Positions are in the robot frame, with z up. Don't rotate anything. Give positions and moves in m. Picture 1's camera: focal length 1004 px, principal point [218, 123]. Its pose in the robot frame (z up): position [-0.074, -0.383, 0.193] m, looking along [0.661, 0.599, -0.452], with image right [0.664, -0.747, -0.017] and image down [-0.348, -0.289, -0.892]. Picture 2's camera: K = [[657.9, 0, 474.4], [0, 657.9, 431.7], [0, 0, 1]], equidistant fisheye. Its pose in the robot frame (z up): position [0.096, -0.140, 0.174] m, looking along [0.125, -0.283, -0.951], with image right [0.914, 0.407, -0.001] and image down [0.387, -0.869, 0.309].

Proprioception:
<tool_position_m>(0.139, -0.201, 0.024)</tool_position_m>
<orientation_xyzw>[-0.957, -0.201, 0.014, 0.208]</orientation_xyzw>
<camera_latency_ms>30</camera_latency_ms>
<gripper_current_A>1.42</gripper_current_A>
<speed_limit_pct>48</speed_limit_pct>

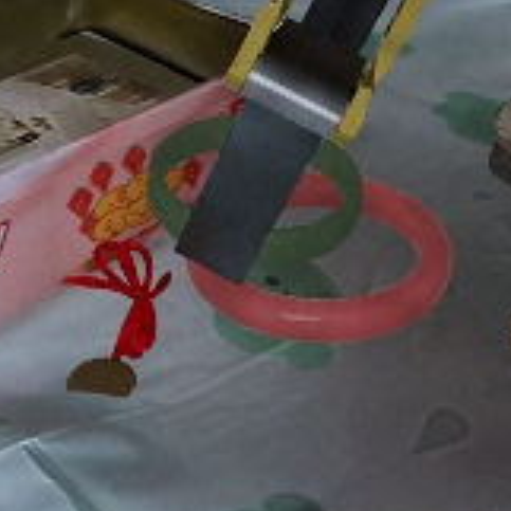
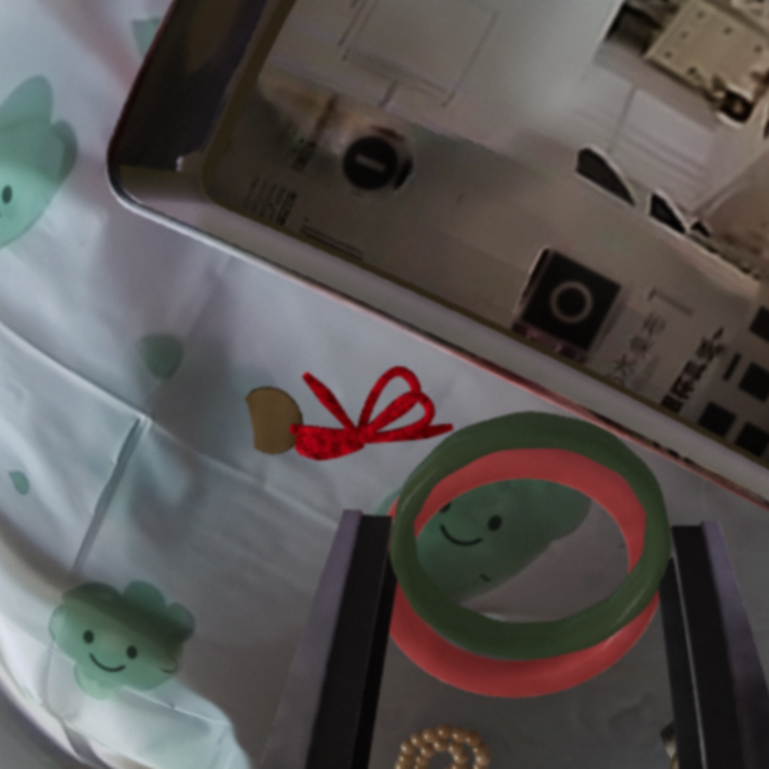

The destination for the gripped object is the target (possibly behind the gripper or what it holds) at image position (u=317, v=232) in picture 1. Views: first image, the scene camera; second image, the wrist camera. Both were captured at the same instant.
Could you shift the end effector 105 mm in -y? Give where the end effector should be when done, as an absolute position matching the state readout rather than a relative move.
(0.139, -0.306, 0.024)
